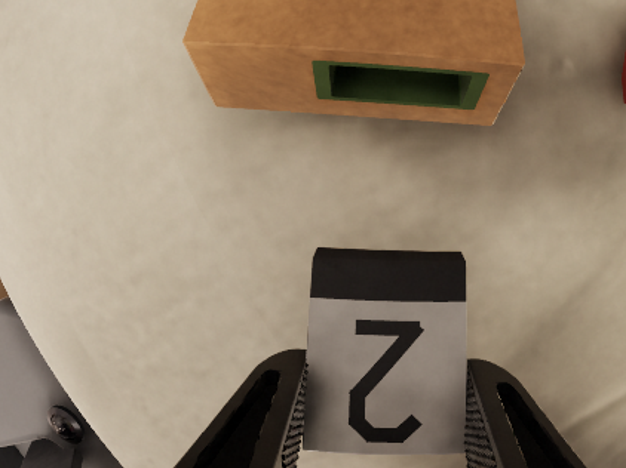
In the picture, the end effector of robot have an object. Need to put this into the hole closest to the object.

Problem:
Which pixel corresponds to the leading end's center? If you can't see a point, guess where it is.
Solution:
(389, 253)
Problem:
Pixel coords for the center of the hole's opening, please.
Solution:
(398, 86)
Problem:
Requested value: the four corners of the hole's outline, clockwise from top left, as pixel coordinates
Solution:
(328, 65), (472, 75), (461, 106), (331, 96)
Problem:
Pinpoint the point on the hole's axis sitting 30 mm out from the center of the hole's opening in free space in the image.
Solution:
(392, 215)
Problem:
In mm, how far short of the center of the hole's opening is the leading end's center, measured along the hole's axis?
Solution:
39 mm
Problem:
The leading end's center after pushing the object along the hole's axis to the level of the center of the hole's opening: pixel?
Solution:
(397, 69)
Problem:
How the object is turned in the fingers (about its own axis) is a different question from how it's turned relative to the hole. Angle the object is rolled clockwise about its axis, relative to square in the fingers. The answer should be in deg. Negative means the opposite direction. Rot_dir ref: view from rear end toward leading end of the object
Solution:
-1.1
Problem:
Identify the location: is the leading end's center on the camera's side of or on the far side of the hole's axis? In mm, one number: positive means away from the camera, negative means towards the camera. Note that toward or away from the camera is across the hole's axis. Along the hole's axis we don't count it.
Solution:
-7
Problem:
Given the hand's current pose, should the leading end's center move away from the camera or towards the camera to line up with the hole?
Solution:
away
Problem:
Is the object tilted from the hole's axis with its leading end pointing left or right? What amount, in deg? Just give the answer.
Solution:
left, 1.5°
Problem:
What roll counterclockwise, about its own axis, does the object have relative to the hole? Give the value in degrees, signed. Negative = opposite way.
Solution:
1.4
